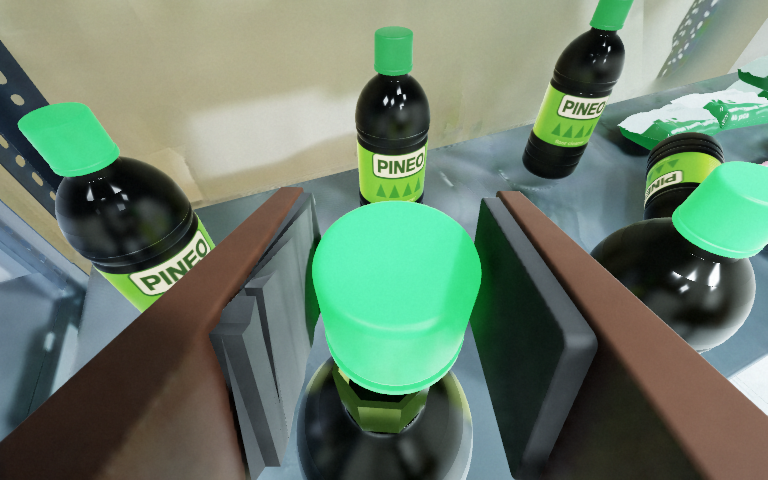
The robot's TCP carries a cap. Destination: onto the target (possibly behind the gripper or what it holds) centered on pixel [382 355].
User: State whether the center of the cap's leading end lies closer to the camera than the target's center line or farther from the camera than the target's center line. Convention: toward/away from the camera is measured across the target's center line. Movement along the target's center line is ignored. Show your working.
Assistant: Leading end at (394, 323), target at (382, 355)
Gap along the axis ≈ 10.4 mm
Pushed straight on, it lands at (393, 344)
Its miss has a component of 11.8 px farther from the camera
Scale that way ≈ 3.93 px/mm
Offset = 11.8 / 3.93 = 3.0 mm
Final answer: Farther
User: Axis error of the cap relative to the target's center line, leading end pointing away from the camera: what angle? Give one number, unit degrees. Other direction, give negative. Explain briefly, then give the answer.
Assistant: If it were straight, the cap would be seen about 28° from end-on
It's seen about 27° from end-on
Its top leans 28 - 27 = 1° closer to the camera, so its leading end points farther from the camera
Final answer: +1
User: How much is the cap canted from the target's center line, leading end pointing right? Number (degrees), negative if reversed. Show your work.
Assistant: Leading end at (394, 323)
20 mm back along its center line: (395, 272)
If it were straight, that would be at (396, 269)
The difference has a component of 0.3 px left
At about 5.57 px/mm, that's 0.3 / 5.57 = 0.1 mm
Its top leans asin(0.1 / 20) = 0° that way
Final answer: 0
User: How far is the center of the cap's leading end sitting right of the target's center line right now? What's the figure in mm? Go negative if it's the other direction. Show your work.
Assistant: Leading end at (394, 323), target at (382, 355)
Gap along the axis ≈ 10.4 mm
Pushed straight on, it lands at (393, 344)
Its miss has a component of 10.4 px right
Scale that way ≈ 4.09 px/mm
Offset = 10.4 / 4.09 = 2.5 mm
Final answer: +2.5
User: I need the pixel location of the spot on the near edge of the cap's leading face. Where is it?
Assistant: (394, 395)
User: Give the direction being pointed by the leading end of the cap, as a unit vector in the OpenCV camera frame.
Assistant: [0.01, 0.65, 0.76]
